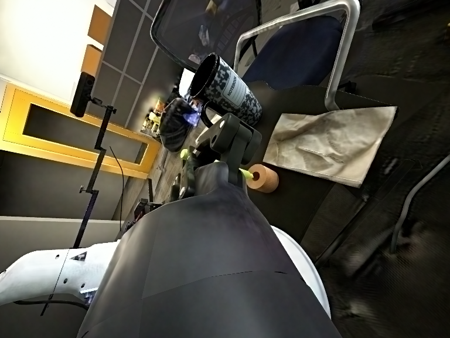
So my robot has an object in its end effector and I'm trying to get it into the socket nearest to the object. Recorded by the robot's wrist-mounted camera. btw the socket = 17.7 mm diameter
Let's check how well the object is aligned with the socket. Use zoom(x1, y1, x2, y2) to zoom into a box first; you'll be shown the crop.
zoom(200, 130, 300, 230)
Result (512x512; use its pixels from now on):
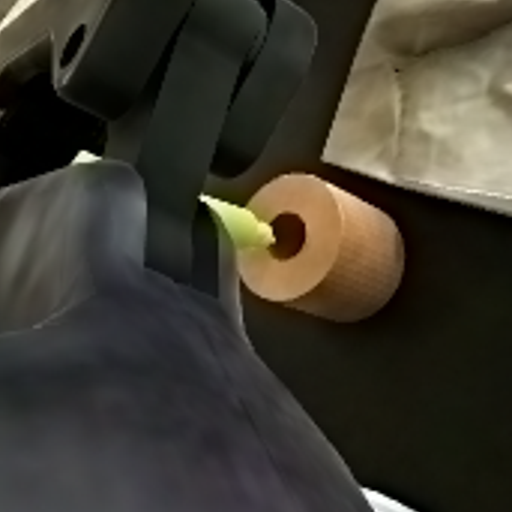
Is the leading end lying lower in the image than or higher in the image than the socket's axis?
Lower
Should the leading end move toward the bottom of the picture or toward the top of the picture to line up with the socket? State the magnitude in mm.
3.0 mm up
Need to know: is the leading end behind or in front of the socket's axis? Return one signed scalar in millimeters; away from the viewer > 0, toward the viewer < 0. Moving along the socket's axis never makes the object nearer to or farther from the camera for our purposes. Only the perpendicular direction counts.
2.5
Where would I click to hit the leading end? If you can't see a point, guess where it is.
(273, 241)
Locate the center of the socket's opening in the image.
(284, 236)
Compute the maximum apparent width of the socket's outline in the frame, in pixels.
50
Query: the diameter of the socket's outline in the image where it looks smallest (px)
40
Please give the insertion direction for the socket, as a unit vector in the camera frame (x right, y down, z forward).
[0.73, 0.27, 0.63]
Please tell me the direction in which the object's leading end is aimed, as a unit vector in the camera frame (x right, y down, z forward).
[0.73, 0.24, 0.65]
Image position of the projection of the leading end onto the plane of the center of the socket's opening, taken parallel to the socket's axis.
(276, 242)
